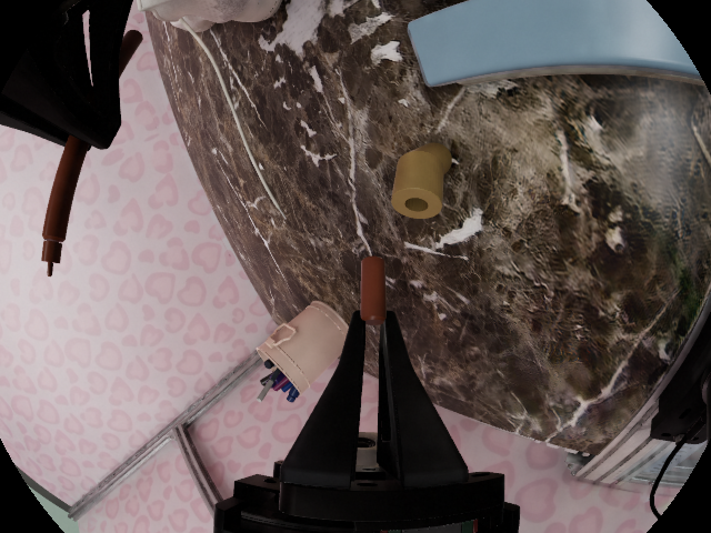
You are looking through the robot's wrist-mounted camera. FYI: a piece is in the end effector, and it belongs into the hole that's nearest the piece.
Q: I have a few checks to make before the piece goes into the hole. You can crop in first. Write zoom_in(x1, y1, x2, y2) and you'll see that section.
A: zoom_in(290, 160, 490, 360)
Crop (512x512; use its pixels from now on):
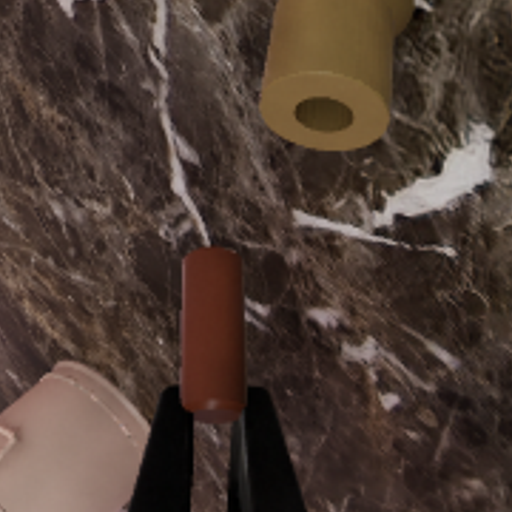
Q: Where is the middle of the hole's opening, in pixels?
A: [323, 115]
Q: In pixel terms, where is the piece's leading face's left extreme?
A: [182, 257]
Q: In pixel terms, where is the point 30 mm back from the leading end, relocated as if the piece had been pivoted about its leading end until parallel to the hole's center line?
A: [182, 407]
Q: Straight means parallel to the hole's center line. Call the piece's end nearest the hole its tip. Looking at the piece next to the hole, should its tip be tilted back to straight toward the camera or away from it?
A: Its tip should be tilted back toward the camera.
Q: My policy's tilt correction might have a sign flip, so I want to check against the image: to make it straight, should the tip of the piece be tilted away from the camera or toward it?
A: The tip should be tilted toward the camera.
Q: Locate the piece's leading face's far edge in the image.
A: [212, 272]
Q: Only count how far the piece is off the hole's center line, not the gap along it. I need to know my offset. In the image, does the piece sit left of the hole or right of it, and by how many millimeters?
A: Left of it, 17.6 mm
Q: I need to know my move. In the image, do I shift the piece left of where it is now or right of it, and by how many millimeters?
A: Right of it, 17.6 mm
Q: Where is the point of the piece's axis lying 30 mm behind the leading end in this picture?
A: [214, 405]
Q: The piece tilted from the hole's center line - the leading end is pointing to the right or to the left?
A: left
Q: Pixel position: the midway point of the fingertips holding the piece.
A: [212, 408]
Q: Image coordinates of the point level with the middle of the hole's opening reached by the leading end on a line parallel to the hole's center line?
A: [241, 111]
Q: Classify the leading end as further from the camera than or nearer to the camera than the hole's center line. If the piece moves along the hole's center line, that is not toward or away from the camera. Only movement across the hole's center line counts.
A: further
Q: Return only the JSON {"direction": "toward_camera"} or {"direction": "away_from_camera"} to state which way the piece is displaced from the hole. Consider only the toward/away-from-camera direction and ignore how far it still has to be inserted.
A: {"direction": "away_from_camera"}
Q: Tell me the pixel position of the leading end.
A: [212, 257]
